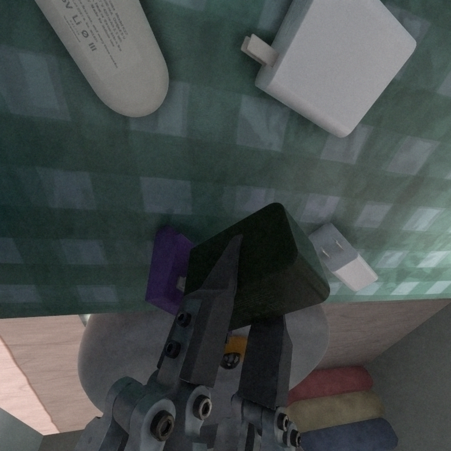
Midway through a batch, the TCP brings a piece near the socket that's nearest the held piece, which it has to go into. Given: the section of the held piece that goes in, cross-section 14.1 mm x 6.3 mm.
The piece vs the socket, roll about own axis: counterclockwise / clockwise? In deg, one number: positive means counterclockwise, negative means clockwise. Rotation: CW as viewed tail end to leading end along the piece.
-0.3
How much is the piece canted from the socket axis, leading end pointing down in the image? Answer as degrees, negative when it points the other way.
8.1
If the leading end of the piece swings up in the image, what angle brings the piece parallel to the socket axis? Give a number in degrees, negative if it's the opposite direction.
8.1
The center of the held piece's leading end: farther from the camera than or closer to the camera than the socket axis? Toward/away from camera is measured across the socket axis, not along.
closer
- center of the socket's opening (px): (186, 287)
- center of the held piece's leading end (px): (189, 286)
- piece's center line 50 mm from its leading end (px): (253, 257)
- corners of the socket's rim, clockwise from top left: (180, 276), (195, 286), (193, 297), (177, 287)
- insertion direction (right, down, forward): [-0.82, 0.32, 0.46]
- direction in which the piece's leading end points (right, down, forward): [-0.78, 0.45, 0.43]
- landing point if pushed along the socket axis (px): (185, 287)
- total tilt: 8.1°
